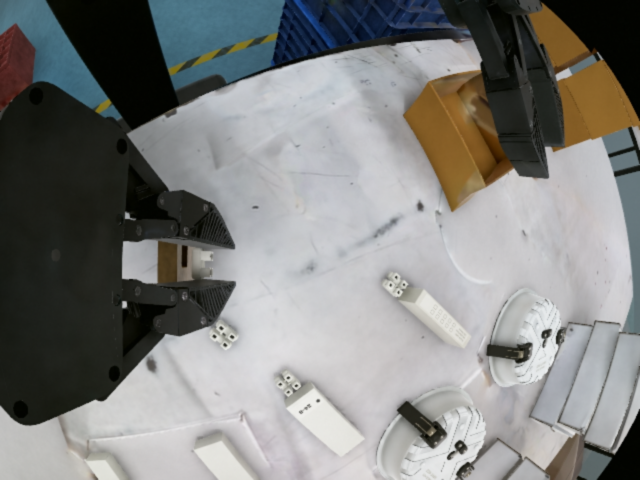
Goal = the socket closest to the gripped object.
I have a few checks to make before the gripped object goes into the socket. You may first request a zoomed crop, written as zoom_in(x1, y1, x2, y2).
zoom_in(150, 200, 260, 310)
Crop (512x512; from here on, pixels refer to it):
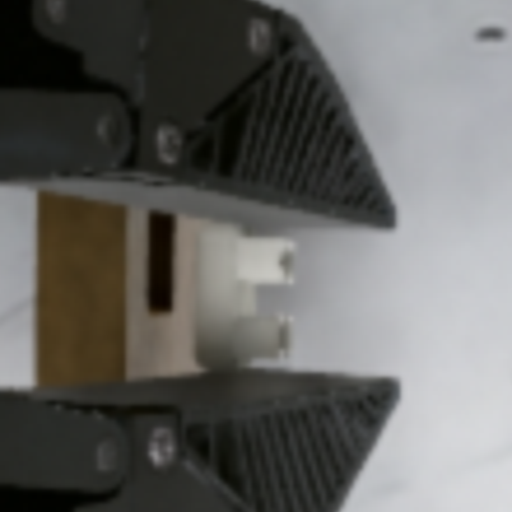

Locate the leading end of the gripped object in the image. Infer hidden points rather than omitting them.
(202, 296)

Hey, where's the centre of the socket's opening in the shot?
(161, 235)

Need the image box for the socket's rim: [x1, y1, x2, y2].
[146, 150, 177, 315]

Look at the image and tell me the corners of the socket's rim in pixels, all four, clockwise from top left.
(150, 150), (177, 163), (173, 313), (146, 315)

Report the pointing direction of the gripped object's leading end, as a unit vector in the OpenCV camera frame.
[-0.97, -0.03, -0.25]

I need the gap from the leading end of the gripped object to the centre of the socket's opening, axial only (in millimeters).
7.6 mm

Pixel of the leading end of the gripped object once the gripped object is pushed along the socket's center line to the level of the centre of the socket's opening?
(156, 295)

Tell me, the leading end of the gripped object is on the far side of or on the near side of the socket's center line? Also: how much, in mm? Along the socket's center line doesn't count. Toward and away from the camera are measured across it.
Unclear from this view: somewhere between 9.0 mm to the near side and 6.0 mm to the far side. A closer look or another angle would help.

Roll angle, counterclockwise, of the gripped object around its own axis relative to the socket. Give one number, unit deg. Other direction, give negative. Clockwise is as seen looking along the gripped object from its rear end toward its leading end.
-1
